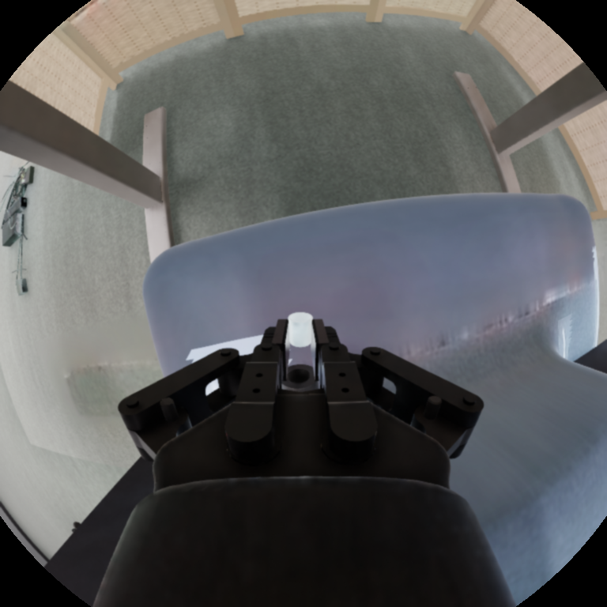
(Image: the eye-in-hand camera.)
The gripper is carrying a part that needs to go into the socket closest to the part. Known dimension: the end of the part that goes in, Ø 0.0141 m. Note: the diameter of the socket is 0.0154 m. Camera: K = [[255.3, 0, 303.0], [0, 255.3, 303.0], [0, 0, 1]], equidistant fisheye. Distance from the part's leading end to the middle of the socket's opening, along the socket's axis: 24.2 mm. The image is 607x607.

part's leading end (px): (300, 342)
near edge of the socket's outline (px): (299, 383)
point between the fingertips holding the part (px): (300, 338)
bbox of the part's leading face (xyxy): [289, 336, 311, 347]
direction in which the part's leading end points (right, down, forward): [0.00, 0.93, 0.37]
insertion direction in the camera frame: [0.06, 0.92, 0.39]
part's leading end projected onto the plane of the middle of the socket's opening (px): (303, 372)
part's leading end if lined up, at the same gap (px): (295, 345)
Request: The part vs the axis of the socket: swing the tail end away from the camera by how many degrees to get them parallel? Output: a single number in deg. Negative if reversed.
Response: -1
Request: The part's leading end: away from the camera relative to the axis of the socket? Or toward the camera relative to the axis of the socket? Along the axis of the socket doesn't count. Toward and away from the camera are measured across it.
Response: away
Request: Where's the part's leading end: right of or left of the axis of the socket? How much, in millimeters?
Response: right, 3.1 mm
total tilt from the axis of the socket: 4°
